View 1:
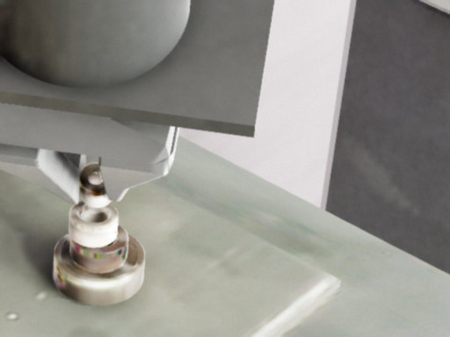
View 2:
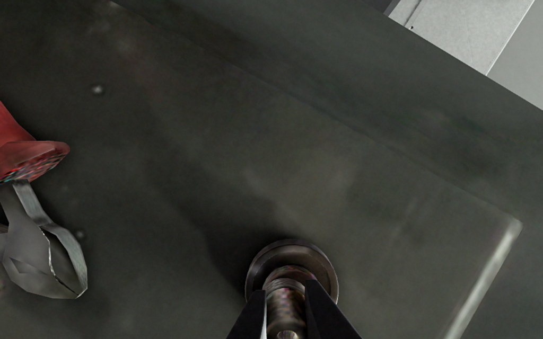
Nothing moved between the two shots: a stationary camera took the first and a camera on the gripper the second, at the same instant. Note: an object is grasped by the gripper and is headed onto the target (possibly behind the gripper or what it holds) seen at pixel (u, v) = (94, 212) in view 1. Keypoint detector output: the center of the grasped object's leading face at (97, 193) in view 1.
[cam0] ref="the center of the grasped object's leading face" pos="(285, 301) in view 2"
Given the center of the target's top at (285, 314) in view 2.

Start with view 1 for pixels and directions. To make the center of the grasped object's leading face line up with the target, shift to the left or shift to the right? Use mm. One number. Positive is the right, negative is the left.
-1
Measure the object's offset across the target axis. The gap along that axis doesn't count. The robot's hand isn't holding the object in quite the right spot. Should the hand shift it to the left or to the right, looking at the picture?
It should shift it to the left.
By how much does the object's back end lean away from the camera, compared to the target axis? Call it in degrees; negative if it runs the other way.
-26
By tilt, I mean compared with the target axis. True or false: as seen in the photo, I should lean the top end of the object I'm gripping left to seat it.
False
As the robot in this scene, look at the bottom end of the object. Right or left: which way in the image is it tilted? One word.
right
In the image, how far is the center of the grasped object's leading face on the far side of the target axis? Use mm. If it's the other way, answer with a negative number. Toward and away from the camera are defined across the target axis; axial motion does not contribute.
5
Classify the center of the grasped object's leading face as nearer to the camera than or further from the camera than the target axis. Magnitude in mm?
further, 5 mm
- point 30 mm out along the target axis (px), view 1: (98, 135)
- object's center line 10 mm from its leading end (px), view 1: (96, 178)
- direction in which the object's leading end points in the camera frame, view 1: [-0.03, 0.49, 0.87]
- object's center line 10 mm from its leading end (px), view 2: (287, 331)
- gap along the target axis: 4 mm
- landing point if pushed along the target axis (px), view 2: (285, 297)
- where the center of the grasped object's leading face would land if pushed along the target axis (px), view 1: (96, 203)
